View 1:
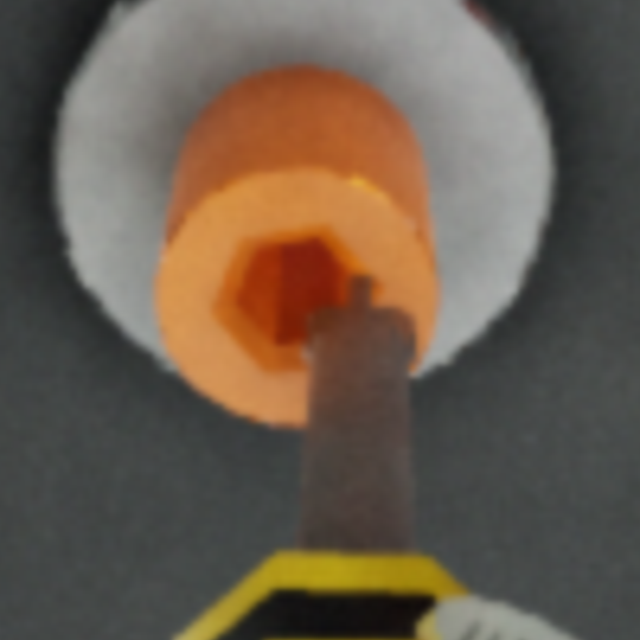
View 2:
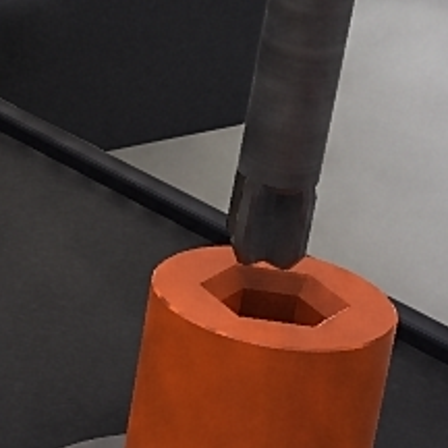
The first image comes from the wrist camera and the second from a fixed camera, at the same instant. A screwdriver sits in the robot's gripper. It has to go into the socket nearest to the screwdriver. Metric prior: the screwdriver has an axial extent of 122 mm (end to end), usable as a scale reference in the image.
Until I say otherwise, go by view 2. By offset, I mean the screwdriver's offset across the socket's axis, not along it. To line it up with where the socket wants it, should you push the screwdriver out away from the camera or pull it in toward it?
Push out
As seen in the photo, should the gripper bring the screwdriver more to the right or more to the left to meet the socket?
It should bring it more to the right.
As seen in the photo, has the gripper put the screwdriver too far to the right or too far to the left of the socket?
It has put it too far to the left.
